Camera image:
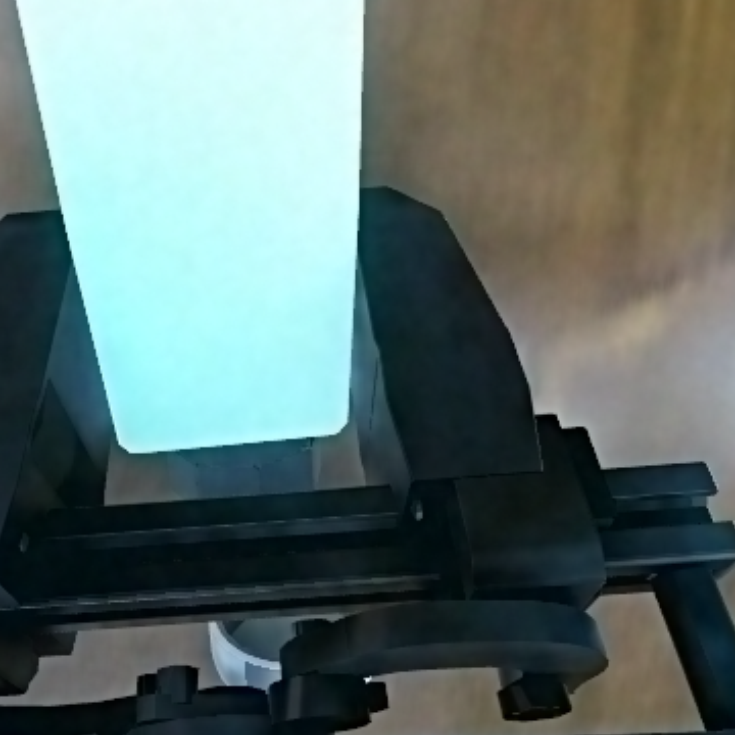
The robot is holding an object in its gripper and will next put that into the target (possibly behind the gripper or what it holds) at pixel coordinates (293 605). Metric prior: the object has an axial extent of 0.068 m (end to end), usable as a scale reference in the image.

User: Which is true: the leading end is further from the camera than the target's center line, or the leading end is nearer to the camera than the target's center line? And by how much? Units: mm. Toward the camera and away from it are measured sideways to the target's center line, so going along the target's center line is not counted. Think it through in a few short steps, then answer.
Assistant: Leading end at (247, 477), target at (293, 605)
Gap along the axis ≈ 25.1 mm
Pushed straight in, it lands at (258, 621)
Its miss has a component of 13.8 px nearer to the camera
Scale that way ≈ 4.17 px/mm
Offset = 13.8 / 4.17 = 3.3 mm
Answer: 3.3 mm nearer
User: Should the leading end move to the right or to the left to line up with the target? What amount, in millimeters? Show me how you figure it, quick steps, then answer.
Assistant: Leading end at (247, 477), target at (293, 605)
Gap along the axis ≈ 25.1 mm
Pushed straight in, it lands at (258, 621)
Its miss has a component of 36.0 px to the left
Scale that way ≈ 6.31 px/mm
Offset = 36.0 / 6.31 = 5.7 mm
Answer: 5.7 mm right
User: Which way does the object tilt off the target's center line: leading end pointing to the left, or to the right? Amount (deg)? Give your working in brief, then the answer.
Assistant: Leading end at (247, 477)
50 mm back along its center line: (216, 127)
If it were straight, that would be at (219, 126)
The difference has a component of 3.0 px to the left
At about 7.81 px/mm, that's 3.0 / 7.81 = 0.4 mm
Its back end leans asin(0.4 / 50) = 0° that way
Answer: 0°
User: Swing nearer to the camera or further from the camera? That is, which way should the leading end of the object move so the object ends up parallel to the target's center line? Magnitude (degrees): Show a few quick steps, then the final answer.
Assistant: If it were straight, the object would be seen about 62° from end-on
It's seen about 61° from end-on
Its back end leans 62 - 61 = 1° nearer to the camera, so its leading end points further from the camera
Answer: 1° nearer
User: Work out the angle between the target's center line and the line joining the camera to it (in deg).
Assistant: 53
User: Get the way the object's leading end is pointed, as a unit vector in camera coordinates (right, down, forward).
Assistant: [0.08, 0.96, 0.28]
